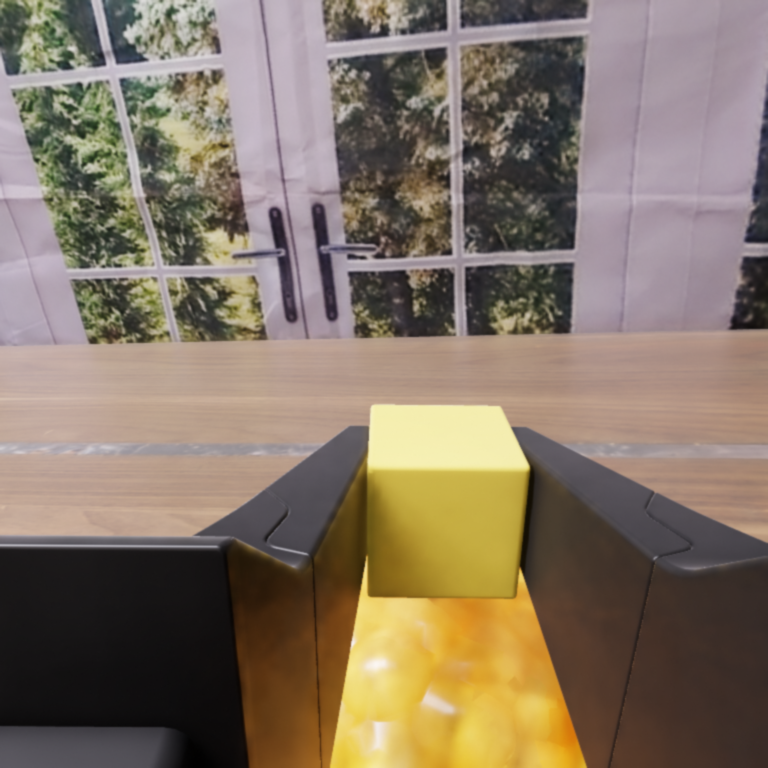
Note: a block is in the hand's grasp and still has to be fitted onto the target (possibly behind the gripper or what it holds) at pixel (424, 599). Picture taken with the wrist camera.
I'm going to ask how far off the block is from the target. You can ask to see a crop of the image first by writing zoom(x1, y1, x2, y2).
zoom(220, 358, 630, 768)
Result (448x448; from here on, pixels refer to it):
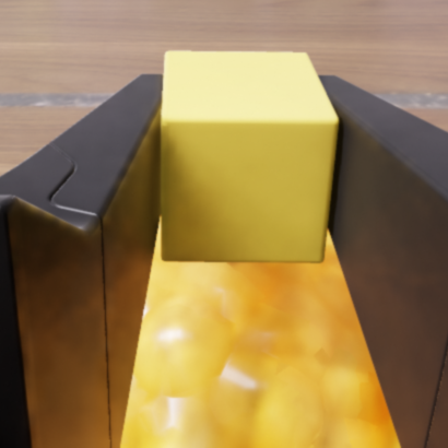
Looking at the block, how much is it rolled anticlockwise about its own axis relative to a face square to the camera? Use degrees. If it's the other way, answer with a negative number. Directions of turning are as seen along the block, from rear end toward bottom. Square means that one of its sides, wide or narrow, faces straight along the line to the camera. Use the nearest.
6
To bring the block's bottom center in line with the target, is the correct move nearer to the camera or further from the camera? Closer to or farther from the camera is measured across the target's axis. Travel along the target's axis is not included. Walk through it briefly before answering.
Bottom at (236, 214), target at (223, 264)
Gap along the axis ≈ 16.4 mm
Pushed straight on, it lands at (239, 290)
Its miss has a component of 26.8 px nearer to the camera
Scale that way ≈ 3.99 px/mm
Offset = 26.8 / 3.99 = 6.7 mm
Answer: further
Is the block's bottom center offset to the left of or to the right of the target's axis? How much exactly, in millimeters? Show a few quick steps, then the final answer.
Bottom at (236, 214), target at (223, 264)
Gap along the axis ≈ 16.4 mm
Pushed straight on, it lands at (239, 290)
Its miss has a component of 15.2 px to the right
Scale that way ≈ 5.51 px/mm
Offset = 15.2 / 5.51 = 2.8 mm
Answer: 2.8 mm right
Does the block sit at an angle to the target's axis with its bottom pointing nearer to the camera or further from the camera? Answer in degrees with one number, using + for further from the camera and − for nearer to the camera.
-1
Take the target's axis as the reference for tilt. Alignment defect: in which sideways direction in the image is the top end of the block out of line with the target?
Right
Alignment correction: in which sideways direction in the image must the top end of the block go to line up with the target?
Left
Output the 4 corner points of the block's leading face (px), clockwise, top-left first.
(164, 172), (297, 174), (324, 265), (160, 263)
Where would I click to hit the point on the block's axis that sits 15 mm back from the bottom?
(240, 135)
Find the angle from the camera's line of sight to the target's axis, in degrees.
48
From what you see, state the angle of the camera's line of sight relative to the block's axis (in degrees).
54
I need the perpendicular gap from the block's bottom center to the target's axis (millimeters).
7.3
